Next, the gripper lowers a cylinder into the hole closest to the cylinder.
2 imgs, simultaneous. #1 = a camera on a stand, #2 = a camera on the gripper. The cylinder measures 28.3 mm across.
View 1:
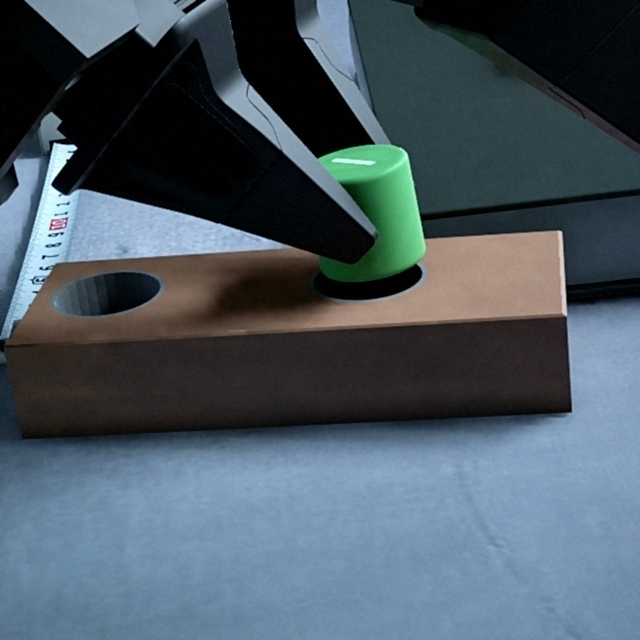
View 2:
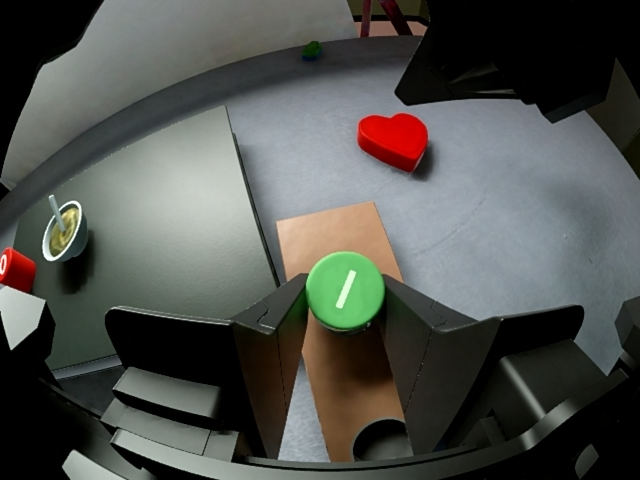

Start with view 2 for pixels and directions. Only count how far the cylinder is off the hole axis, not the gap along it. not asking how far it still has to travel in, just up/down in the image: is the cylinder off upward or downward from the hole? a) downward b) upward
b

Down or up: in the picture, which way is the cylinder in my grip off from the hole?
up

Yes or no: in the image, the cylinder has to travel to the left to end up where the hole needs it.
No

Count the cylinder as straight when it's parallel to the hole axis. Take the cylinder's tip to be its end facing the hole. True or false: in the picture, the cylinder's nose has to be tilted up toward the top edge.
False

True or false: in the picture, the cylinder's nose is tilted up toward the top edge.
True

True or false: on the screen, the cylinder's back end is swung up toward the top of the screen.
False
